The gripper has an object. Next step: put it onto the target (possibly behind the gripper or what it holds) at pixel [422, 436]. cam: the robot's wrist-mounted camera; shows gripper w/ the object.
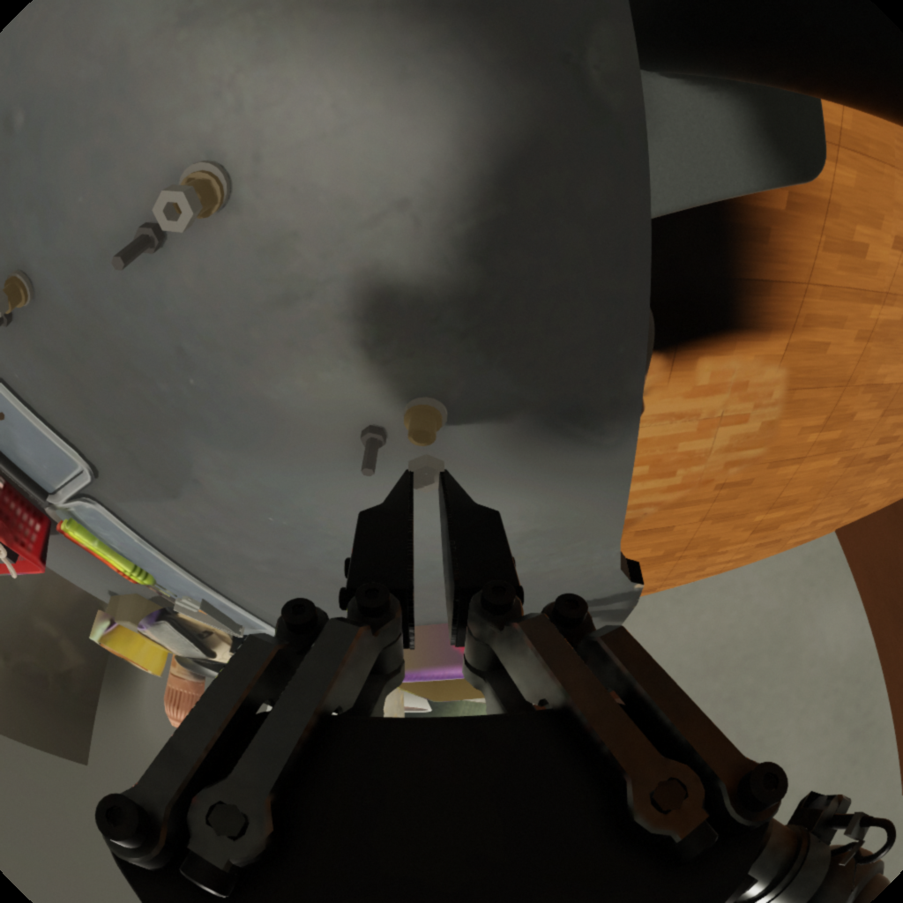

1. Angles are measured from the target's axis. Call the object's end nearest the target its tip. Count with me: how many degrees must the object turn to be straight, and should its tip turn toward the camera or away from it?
4 degrees, toward the camera.
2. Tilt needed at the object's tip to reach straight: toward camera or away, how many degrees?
Toward, 4°
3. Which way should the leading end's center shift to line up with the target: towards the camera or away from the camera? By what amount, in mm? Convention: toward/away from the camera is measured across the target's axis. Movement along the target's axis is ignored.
Away, 1.8 mm
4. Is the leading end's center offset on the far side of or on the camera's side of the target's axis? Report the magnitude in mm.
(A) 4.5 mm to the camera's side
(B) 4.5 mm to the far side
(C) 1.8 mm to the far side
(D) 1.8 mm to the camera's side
D
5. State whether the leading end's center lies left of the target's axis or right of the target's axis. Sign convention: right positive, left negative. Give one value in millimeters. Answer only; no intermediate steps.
2.0
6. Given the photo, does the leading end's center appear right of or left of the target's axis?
Right
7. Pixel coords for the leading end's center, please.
[426, 468]
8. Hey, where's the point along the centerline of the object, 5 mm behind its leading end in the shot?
[426, 479]
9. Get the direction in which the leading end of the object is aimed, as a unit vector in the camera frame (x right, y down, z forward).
[-0.06, -0.71, 0.70]
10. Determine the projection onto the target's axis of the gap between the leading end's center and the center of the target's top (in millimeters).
15.2 mm
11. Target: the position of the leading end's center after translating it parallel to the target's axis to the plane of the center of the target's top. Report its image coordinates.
[427, 433]
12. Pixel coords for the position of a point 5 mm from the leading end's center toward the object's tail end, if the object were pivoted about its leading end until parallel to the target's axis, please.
[425, 480]
